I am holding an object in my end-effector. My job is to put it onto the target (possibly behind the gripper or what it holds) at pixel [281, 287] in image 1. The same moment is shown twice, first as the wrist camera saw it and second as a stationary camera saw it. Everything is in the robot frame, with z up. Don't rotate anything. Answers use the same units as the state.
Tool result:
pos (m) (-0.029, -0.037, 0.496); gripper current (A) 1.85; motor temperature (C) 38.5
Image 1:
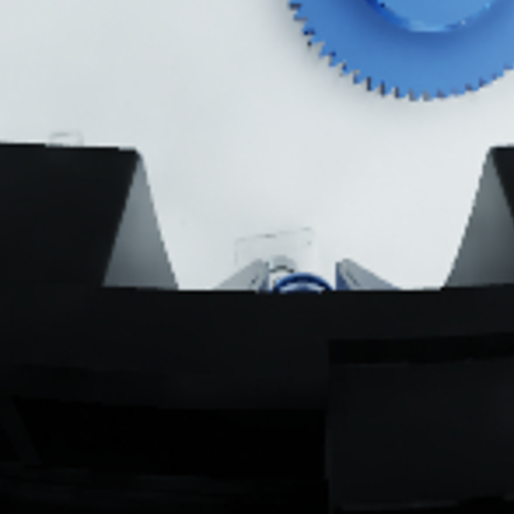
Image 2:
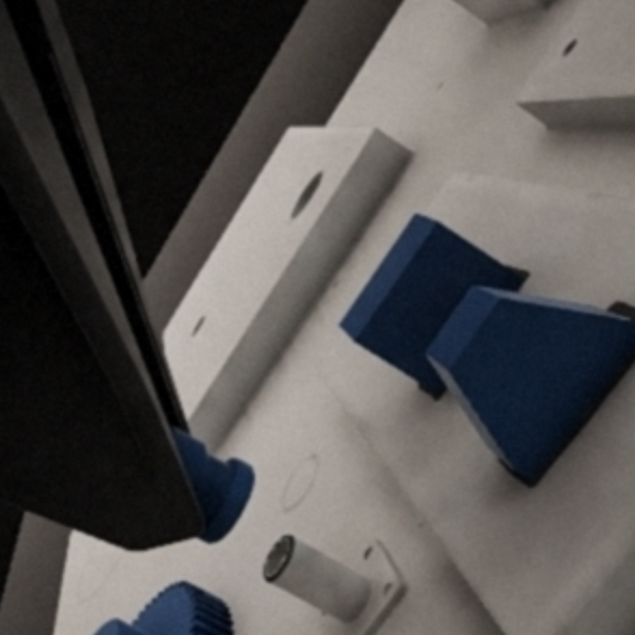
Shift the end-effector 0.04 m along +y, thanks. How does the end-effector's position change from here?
(0.000, 0.040, 0.000)
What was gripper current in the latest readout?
1.85 A
